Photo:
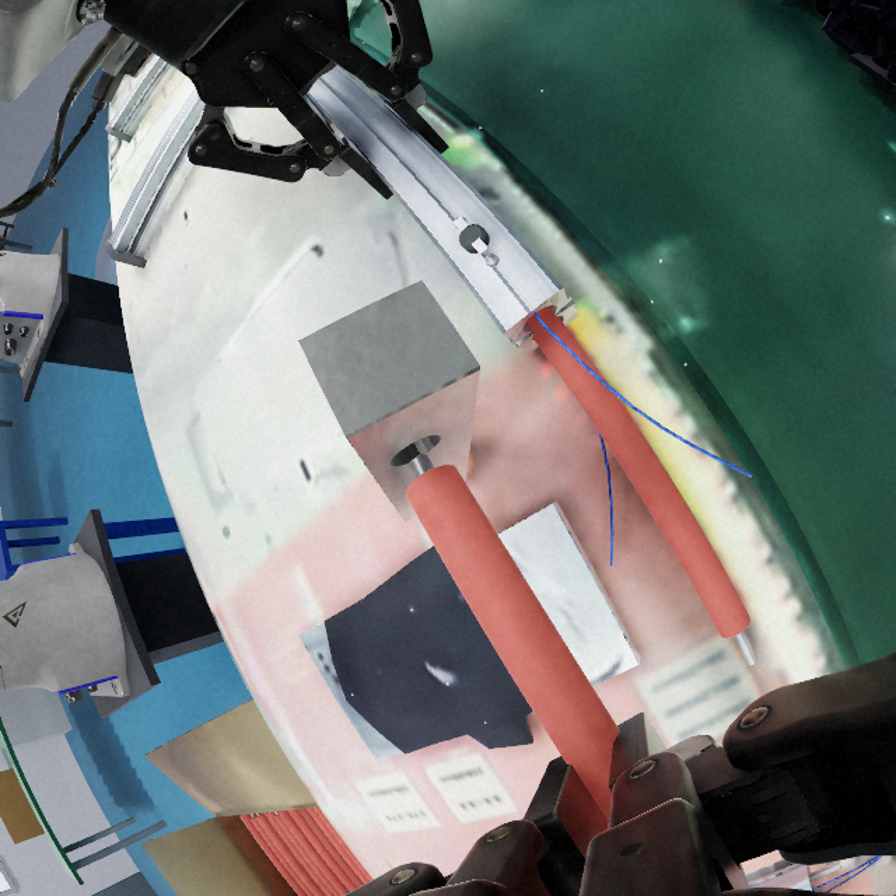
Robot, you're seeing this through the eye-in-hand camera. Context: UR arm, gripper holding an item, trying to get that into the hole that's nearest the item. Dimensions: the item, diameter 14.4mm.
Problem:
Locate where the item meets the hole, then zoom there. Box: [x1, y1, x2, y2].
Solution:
[290, 370, 530, 610]
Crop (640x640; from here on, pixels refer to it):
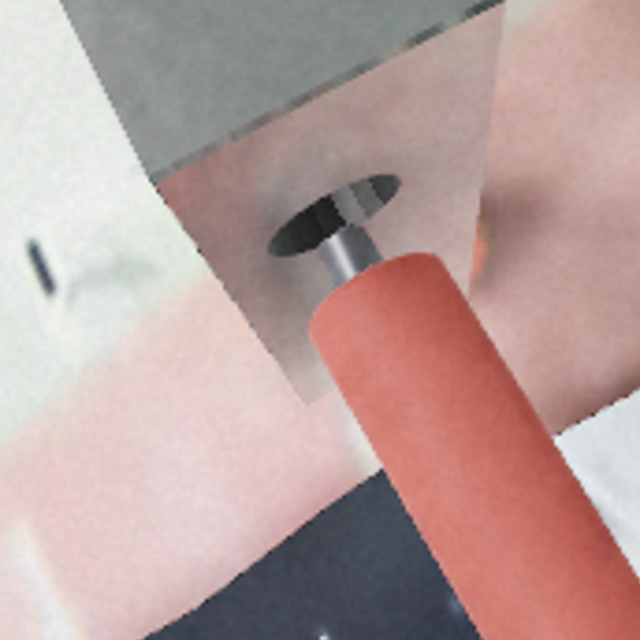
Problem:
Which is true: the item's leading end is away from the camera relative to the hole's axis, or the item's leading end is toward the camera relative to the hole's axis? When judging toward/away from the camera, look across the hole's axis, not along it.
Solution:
toward
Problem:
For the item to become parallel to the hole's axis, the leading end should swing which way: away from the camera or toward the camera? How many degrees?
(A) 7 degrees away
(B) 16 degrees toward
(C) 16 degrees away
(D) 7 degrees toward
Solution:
D
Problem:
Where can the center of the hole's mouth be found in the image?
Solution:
(335, 216)
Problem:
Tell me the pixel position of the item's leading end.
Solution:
(339, 237)
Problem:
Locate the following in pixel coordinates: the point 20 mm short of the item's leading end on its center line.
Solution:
(442, 412)
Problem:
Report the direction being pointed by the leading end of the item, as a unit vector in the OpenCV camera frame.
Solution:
[-0.49, -0.79, 0.37]
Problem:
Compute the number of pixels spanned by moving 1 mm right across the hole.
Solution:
9.9
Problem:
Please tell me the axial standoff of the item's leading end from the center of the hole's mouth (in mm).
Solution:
3.4 mm
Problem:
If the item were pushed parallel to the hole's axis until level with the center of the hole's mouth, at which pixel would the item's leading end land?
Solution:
(322, 208)
